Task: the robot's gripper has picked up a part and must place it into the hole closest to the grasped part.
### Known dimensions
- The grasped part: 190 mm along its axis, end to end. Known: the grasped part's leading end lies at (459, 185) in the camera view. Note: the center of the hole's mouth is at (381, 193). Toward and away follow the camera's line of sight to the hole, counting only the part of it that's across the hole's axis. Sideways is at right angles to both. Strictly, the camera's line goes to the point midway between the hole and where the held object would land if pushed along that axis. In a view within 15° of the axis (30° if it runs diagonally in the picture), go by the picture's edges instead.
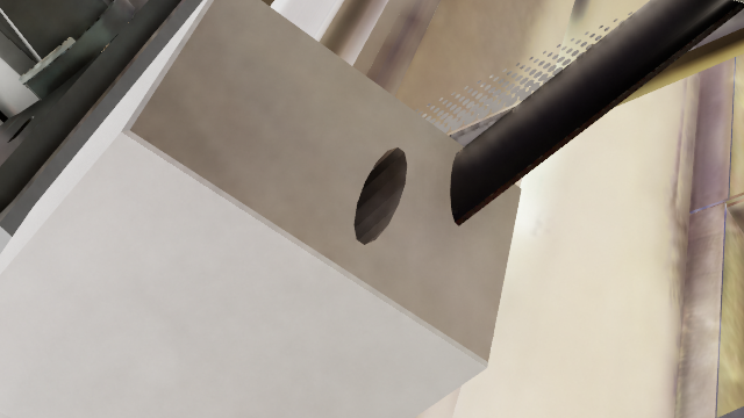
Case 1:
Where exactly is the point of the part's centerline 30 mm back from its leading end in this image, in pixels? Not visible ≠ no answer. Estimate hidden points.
(666, 25)
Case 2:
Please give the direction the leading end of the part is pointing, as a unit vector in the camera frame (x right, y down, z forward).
[-0.76, 0.59, 0.27]
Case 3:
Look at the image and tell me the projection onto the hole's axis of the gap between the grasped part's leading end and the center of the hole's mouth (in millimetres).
16.6 mm
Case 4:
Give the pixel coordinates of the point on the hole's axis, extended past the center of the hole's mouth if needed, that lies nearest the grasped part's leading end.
(461, 123)
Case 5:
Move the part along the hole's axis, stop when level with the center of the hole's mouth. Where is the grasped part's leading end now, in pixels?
(376, 255)
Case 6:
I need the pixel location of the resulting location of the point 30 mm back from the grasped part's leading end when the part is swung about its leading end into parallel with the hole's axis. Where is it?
(643, 32)
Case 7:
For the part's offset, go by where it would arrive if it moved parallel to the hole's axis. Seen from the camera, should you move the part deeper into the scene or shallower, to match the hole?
Deeper
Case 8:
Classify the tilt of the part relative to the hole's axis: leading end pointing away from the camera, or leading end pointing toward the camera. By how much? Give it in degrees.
Toward, 16°
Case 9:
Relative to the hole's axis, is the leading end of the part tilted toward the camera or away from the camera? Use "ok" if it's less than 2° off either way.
Toward
